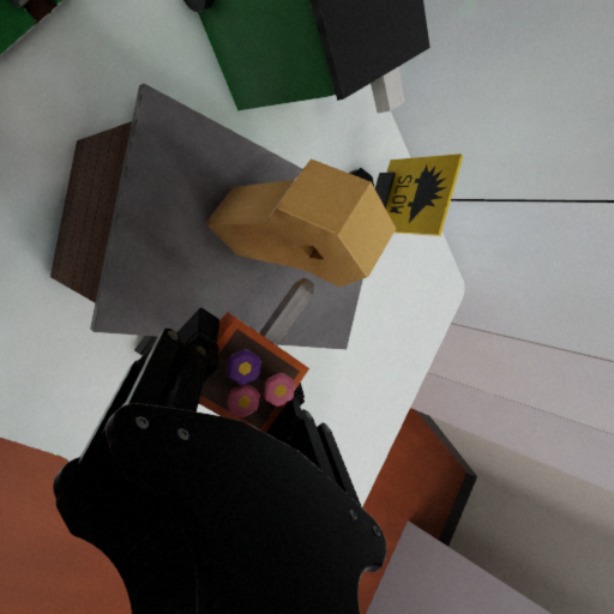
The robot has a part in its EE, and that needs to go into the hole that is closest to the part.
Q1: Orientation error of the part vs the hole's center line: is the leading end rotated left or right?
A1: Right

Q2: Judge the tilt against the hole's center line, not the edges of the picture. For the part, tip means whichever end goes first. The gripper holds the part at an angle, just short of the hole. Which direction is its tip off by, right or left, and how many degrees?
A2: Right, 3 degrees

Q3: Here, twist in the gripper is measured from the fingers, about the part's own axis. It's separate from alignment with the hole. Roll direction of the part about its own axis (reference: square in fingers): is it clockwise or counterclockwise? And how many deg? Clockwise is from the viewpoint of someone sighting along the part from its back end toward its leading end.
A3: Unclear from this view: somewhere between 1° counterclockwise and 33° counterclockwise. I'd look again from closer, or from another side.

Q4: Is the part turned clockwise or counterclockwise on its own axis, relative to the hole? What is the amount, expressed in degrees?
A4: Unclear from this view: somewhere between 2° clockwise and 30° counterclockwise. A closer look or another angle would help.

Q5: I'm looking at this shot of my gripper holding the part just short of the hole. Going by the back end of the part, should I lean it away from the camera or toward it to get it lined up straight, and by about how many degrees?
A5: Toward the camera, 10°

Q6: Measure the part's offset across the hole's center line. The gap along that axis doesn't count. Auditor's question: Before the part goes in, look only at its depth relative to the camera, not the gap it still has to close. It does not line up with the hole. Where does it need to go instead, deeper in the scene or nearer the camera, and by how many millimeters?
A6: Nearer the camera, 1.9 mm
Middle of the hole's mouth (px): [311, 252]
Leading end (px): [309, 281]
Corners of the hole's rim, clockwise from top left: [298, 244], [313, 246], [324, 259], [309, 257]
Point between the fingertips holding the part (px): [238, 358]
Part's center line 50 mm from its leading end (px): [234, 387]
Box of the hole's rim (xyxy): [298, 244, 324, 259]
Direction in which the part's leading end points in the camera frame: [0.57, -0.82, 0.12]
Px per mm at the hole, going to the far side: 1.0
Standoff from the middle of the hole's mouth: 10.2 mm
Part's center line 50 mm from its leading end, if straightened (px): [239, 392]
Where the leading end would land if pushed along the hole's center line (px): [321, 260]
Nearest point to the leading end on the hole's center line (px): [298, 272]
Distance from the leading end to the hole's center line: 5.6 mm
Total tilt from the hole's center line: 10°
